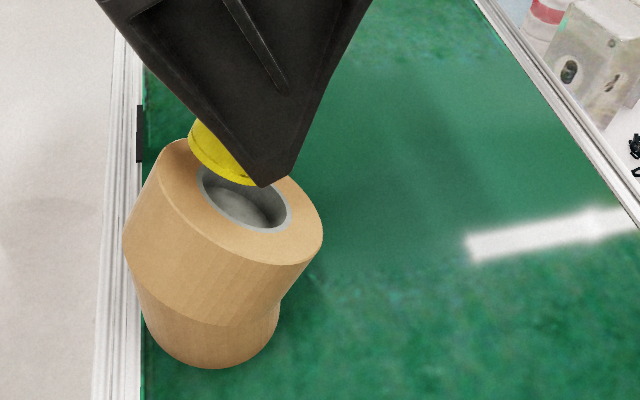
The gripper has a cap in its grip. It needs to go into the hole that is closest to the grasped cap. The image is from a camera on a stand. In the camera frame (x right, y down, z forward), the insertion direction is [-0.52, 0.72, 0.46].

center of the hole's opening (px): (245, 194)
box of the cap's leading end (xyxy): [187, 127, 270, 186]
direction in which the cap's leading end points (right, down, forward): [-0.52, 0.73, 0.44]
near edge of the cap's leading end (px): (217, 174)
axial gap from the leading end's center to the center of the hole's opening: 11 mm
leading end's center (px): (230, 155)
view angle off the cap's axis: 62°
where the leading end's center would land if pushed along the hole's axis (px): (216, 179)
